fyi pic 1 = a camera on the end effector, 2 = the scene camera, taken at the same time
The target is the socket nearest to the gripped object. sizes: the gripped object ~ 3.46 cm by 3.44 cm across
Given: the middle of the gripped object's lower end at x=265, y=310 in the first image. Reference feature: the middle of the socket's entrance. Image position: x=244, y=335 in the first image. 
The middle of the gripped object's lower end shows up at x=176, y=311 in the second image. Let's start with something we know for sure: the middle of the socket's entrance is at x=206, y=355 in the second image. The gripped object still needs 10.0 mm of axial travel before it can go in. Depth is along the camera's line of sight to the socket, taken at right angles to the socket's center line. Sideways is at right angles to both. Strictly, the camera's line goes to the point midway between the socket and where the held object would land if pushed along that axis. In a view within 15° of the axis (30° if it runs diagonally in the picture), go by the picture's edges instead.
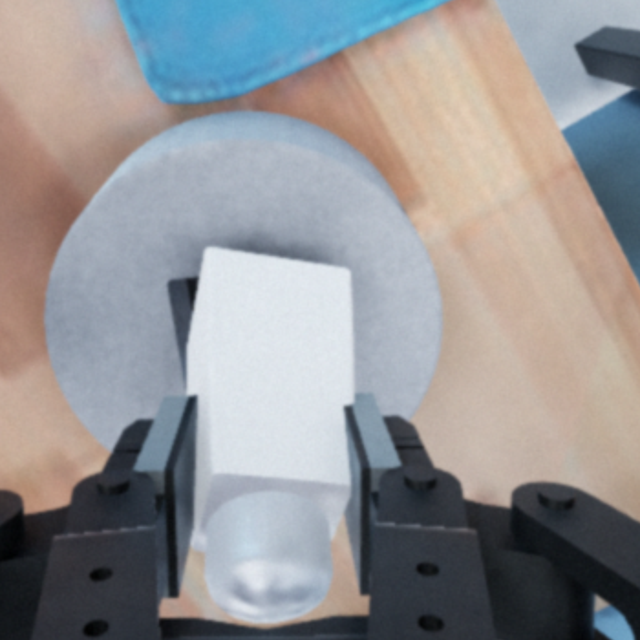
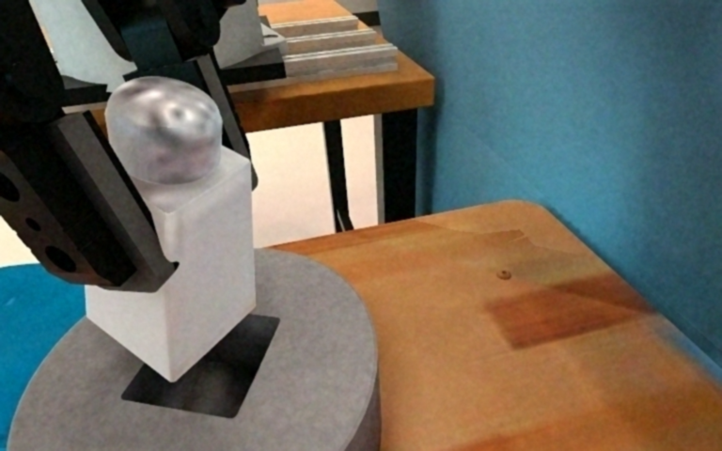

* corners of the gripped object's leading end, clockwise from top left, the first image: x=205, y=244, x=352, y=266, x=317, y=367, x=186, y=350
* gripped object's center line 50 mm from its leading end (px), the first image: x=265, y=488
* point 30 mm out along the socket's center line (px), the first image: x=239, y=395
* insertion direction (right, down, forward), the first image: [0.00, -0.32, 0.95]
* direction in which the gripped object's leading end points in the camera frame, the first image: [-0.01, -0.60, 0.80]
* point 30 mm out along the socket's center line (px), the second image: x=175, y=283
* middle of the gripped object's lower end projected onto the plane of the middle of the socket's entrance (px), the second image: x=186, y=332
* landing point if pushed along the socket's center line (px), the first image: x=265, y=294
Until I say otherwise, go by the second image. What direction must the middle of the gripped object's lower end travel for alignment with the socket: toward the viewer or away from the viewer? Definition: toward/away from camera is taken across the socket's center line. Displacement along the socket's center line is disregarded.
toward
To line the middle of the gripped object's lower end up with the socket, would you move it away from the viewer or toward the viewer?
toward
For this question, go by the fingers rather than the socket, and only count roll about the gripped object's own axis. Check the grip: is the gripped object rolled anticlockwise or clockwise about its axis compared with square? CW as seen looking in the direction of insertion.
clockwise
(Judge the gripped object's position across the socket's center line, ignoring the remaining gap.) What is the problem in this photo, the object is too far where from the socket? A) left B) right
A
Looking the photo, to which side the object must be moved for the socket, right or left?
Right
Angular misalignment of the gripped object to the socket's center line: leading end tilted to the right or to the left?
left
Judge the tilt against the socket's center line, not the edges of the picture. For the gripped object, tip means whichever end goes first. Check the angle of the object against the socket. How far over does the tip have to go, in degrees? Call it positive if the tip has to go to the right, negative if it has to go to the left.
+11°
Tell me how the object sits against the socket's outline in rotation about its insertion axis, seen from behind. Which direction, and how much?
Clockwise, 18 degrees
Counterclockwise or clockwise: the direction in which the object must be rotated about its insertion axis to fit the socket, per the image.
counterclockwise
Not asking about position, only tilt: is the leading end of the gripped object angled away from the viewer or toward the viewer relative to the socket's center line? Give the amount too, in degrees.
away, 14°
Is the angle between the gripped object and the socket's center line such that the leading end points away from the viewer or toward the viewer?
away
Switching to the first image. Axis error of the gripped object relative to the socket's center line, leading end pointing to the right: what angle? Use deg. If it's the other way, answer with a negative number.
-1
